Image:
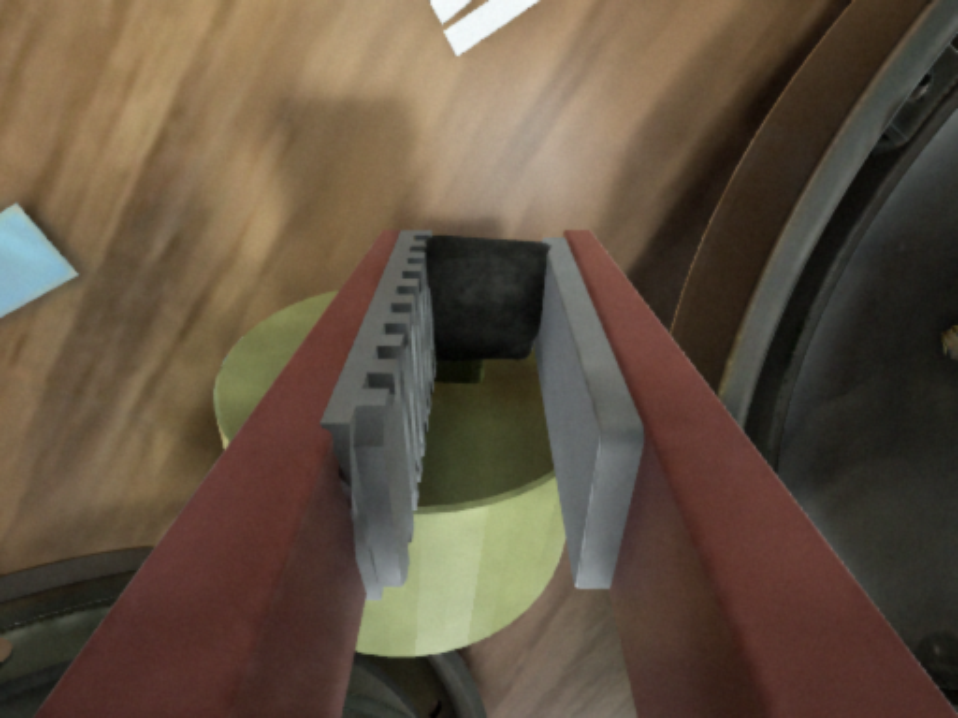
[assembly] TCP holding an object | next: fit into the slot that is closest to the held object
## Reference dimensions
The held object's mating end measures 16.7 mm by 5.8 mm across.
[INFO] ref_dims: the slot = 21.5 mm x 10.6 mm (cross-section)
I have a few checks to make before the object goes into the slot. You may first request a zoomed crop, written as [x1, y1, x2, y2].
[230, 100, 690, 560]
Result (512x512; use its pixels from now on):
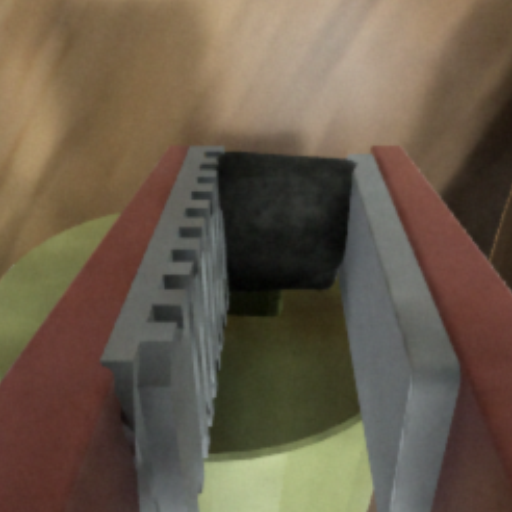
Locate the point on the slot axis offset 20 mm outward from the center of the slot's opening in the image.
(214, 163)
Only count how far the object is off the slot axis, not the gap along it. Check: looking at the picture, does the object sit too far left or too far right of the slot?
Too far right
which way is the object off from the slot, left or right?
right
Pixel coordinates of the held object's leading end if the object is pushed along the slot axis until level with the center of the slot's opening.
(274, 307)
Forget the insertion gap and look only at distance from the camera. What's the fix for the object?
Move it away from the camera.
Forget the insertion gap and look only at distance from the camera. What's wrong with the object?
Too close to the camera.
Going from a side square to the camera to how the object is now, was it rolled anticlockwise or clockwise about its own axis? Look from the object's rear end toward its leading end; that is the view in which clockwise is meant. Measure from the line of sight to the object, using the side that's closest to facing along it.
anticlockwise
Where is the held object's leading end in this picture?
(277, 284)
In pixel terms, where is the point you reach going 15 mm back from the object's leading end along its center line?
(287, 204)
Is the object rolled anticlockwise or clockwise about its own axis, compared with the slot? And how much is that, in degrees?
0°
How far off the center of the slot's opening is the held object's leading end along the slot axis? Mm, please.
4.0 mm
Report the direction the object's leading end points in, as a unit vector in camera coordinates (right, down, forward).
[-0.08, 0.63, 0.78]
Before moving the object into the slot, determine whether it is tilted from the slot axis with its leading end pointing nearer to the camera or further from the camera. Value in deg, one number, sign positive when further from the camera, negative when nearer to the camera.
18
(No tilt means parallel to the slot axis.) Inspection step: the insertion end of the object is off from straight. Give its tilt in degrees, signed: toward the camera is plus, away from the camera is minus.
-18°
